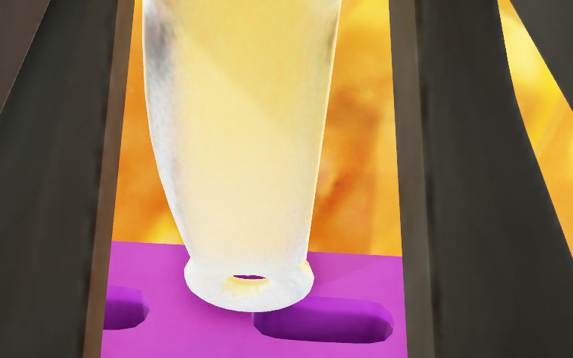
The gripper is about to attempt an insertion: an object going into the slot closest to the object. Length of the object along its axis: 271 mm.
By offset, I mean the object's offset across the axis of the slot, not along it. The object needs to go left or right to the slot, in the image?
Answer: Right

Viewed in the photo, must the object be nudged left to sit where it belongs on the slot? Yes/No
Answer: No

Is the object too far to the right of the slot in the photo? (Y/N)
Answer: N

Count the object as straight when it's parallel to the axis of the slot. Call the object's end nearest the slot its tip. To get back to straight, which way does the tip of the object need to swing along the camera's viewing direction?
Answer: Toward the camera

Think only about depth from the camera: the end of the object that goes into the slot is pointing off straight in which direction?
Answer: Away from the camera

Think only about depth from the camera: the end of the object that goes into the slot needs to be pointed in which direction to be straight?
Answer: Toward the camera
